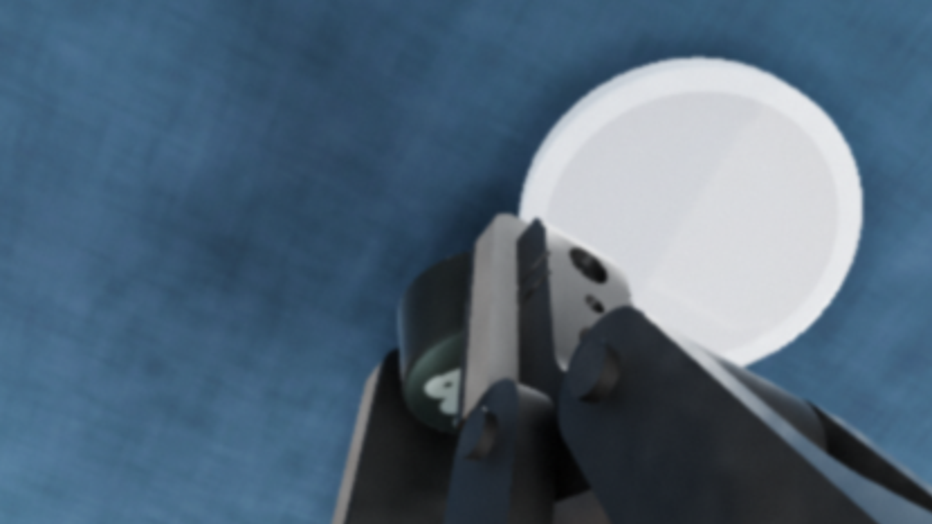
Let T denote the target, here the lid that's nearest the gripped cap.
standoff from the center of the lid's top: 5.9 mm
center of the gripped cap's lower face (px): (481, 308)
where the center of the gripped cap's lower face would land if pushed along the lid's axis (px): (482, 291)
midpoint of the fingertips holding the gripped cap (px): (482, 347)

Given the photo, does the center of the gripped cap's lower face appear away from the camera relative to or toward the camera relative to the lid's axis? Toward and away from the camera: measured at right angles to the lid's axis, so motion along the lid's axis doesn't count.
away

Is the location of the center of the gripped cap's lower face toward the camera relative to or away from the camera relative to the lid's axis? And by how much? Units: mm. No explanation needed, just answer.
away, 2.1 mm
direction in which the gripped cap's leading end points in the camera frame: [-0.19, -0.60, 0.78]
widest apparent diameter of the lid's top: 350 px
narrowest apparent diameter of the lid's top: 307 px
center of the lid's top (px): (691, 236)

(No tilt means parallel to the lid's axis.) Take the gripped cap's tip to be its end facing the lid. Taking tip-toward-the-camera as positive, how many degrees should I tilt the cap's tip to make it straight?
-18.8 degrees

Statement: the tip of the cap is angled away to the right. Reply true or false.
false

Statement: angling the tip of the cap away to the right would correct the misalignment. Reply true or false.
true
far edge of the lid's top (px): (713, 377)
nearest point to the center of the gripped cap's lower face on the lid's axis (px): (700, 251)
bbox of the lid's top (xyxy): [520, 67, 863, 379]
